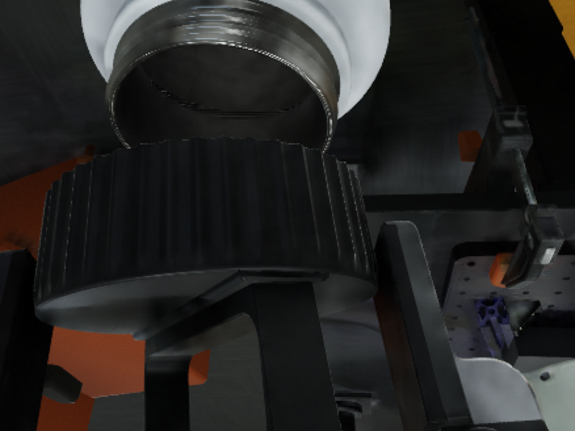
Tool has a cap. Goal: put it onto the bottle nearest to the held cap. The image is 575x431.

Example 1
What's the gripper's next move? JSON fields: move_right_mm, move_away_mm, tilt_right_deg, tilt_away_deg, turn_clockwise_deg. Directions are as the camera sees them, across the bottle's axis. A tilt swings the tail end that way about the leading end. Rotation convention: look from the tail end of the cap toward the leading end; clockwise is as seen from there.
{"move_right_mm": 0.6, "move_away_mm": 0.5, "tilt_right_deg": -11, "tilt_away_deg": -13, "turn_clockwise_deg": 0}
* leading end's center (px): x=206, y=202
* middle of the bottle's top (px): x=219, y=127
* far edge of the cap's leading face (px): x=194, y=244
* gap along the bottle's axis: 22.9 mm
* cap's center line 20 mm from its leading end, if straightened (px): x=193, y=285
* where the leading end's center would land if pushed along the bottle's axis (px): x=217, y=126
